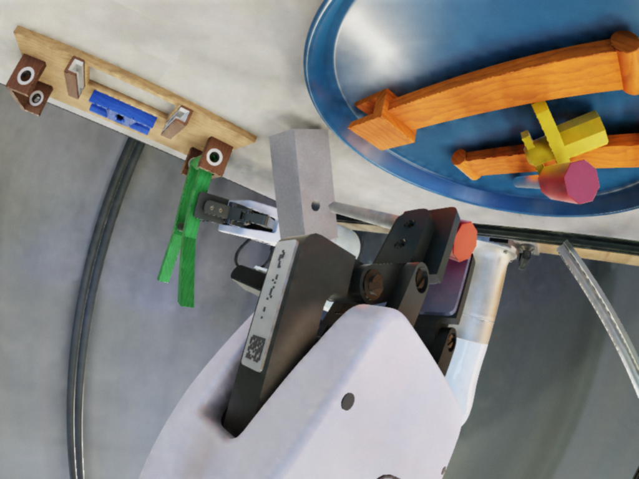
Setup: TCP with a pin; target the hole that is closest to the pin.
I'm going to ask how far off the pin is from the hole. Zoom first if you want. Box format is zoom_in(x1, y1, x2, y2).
zoom_in(270, 170, 370, 270)
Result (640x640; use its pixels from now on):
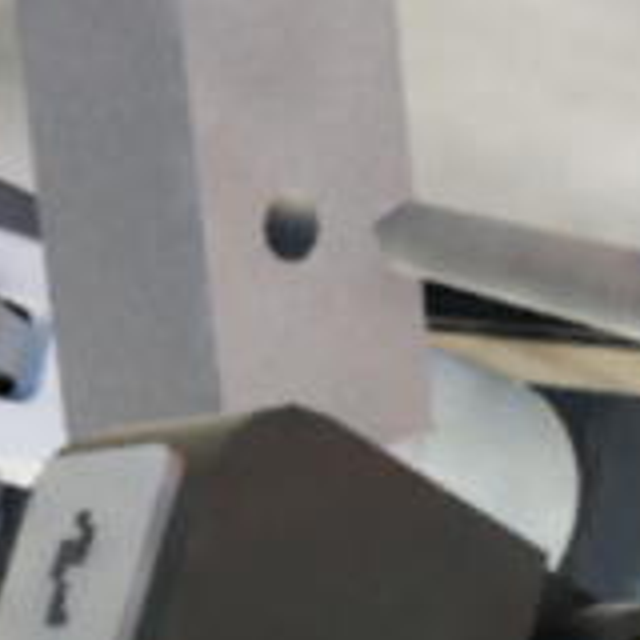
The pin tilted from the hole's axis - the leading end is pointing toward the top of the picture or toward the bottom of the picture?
Up
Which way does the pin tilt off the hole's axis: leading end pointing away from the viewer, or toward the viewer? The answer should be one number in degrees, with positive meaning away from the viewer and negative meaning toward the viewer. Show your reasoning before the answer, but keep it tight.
If it were straight, the pin would be seen about 44° from end-on
It's seen about 28° from end-on
Its rear end leans 44 - 28 = 16° toward the viewer, so its leading end points away from the viewer
Answer: 16
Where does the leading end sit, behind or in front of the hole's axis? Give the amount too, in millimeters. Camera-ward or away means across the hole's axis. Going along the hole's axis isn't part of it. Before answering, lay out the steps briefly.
Leading end at [383, 230], hole at [291, 226]
Gap along the axis ≈ 20.3 mm
Pushed straight in, it lands at [279, 227]
Its miss has a component of 11.9 px toward the viewer
Scale that way ≈ 5.55 px/mm
Offset = 11.9 / 5.55 = 2.1 mm
Answer: 2.1 mm in front
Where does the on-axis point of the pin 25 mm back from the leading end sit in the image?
[480, 254]
